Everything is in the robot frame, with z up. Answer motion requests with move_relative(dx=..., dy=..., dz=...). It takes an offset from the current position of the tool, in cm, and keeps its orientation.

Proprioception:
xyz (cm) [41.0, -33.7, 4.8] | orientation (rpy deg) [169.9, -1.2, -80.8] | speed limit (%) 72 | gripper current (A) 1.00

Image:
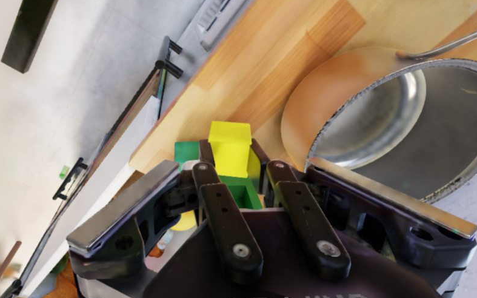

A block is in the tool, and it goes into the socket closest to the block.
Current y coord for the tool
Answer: -33.7 cm
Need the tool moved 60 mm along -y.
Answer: move_relative(dx=0.0, dy=-6.0, dz=0.0)
